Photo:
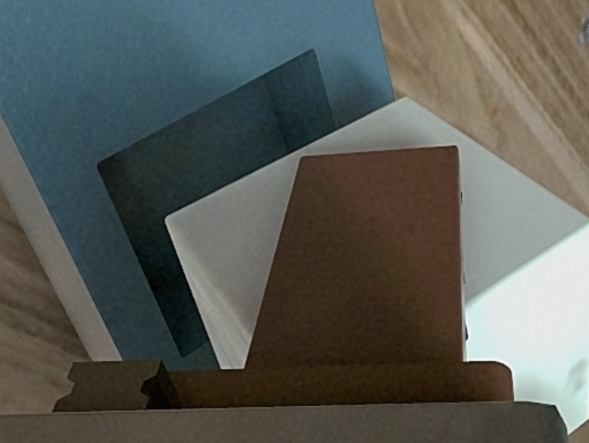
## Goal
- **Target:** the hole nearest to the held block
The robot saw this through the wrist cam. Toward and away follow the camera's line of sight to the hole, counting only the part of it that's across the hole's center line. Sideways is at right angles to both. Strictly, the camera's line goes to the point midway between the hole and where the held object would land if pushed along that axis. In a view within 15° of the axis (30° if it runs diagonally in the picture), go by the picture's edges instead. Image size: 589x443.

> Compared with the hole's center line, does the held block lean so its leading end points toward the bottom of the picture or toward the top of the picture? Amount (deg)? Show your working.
Leading end at (316, 248)
10 mm back along its center line: (341, 275)
If it were straight, that would be at (346, 267)
The difference has a component of 9.3 px toward the bottom of the picture
At about 5.1 px/mm, that's 9.3 / 5.1 = 1.8 mm
Its back end leans asin(1.8 / 10) = 10° that way, so its leading end points toward the top of the picture
So: Up, 10°
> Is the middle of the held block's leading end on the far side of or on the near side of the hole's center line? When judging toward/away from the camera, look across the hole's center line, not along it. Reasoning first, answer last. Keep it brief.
Leading end at (316, 248), hole at (248, 202)
Gap along the axis ≈ 29.8 mm
Pushed straight in, it lands at (241, 202)
Its miss has a component of 6.5 px to the near side
Scale that way ≈ 3.34 px/mm
Offset = 6.5 / 3.34 = 1.9 mm
So: Near side
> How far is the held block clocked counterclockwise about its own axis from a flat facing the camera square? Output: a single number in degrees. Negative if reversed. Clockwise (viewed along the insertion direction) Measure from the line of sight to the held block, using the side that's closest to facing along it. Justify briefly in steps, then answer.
Across its leading end, its midline runs from (199, 314) to (419, 190)
Square to the camera, that would run from (220, 342) to (407, 159)
So it's rolled about 22° clockwise
So: -22
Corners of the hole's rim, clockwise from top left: (95, 164), (314, 47), (363, 231), (182, 359)
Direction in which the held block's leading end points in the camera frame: [-0.55, -0.42, 0.72]
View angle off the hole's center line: 38°
